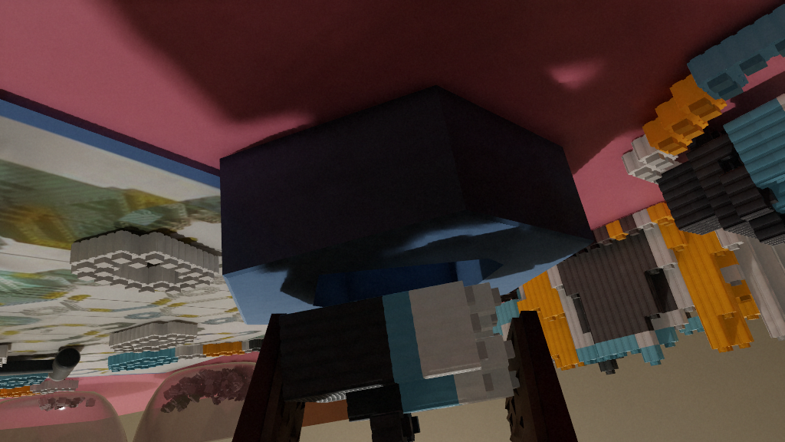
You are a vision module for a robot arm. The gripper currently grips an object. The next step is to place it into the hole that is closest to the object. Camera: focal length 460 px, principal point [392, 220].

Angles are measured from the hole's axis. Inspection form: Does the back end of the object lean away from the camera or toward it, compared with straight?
The back end leans 2° toward the camera.

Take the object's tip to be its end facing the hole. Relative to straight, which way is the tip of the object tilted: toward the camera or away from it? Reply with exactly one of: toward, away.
away

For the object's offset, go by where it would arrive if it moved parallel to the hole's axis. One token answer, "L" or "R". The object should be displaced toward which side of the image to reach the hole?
R

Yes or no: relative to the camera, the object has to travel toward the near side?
No
